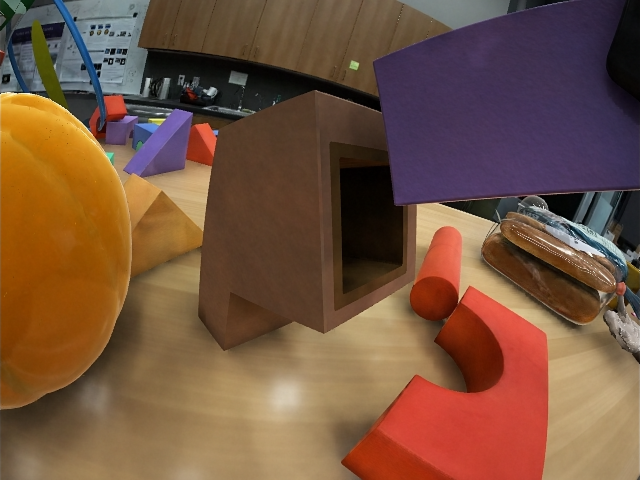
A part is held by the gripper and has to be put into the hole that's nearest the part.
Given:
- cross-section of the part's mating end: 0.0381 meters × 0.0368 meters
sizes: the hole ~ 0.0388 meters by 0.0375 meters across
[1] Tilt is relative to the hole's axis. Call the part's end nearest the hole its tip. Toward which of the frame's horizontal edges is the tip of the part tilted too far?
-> Toward the bottom edge

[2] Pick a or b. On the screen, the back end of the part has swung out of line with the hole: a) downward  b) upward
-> b

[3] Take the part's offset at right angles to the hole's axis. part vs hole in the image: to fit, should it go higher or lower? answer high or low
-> low

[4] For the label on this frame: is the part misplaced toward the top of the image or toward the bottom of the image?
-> Top

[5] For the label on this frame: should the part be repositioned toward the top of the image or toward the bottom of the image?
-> Bottom
